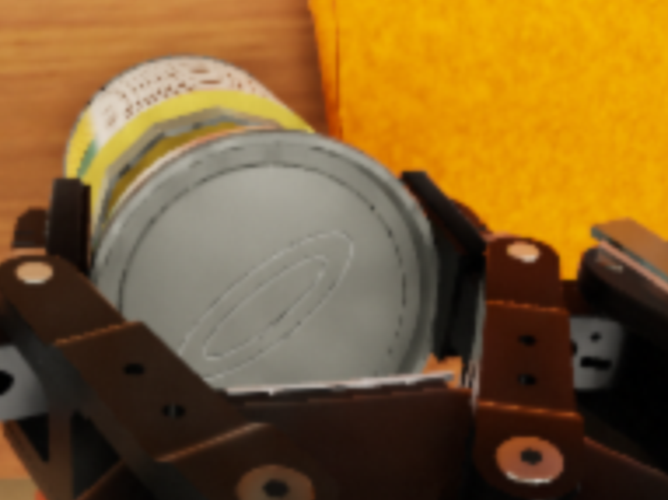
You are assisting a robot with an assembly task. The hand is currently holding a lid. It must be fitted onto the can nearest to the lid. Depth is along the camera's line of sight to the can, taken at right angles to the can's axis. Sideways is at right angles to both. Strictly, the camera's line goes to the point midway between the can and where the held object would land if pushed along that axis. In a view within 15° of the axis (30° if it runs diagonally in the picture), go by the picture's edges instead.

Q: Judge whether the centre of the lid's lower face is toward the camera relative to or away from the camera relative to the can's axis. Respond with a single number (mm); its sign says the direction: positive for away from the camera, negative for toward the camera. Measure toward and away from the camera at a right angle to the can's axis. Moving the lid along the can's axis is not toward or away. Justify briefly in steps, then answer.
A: Leading end at [255, 293], can at [219, 238]
Gap along the axis ≈ 30.1 mm
Pushed straight on, it lands at [222, 233]
Its miss has a component of 2.7 px toward the camera
Scale that way ≈ 4.07 px/mm
Offset = 2.7 / 4.07 = 0.7 mm
Answer: -0.7

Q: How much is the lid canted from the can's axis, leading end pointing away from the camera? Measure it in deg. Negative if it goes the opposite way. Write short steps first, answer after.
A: If it were straight, the lid would be seen about 30° from end-on
It's seen about 19° from end-on
Its back end leans 30 - 19 = 11° toward the camera, so its leading end points away from the camera
Answer: +11

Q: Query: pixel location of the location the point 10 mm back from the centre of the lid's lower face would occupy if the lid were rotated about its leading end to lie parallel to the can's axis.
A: [269, 317]
